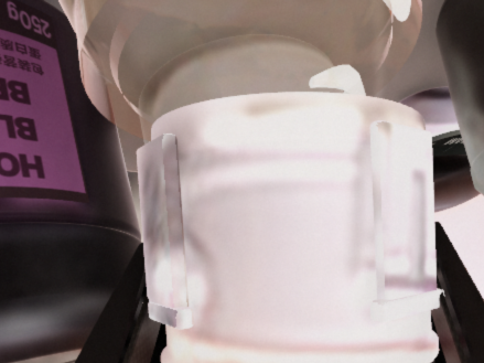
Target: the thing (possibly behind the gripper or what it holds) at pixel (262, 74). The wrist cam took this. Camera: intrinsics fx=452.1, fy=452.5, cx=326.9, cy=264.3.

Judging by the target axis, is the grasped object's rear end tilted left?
yes
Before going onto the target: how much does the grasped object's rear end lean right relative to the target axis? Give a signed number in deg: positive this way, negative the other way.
-13
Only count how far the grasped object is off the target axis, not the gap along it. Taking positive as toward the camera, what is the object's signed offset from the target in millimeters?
-10.2 mm
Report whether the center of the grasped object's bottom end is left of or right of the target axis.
right
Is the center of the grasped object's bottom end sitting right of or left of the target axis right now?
right
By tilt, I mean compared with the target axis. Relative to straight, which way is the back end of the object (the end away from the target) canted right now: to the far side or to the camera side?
Far side
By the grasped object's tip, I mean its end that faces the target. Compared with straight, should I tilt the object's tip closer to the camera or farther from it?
Farther from the camera.
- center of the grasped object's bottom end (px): (291, 132)
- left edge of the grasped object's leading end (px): (158, 137)
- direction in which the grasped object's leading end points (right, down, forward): [-0.05, -1.00, -0.07]
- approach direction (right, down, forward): [-0.26, -0.96, 0.14]
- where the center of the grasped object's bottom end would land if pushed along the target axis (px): (280, 94)
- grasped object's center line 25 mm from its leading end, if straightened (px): (318, 231)
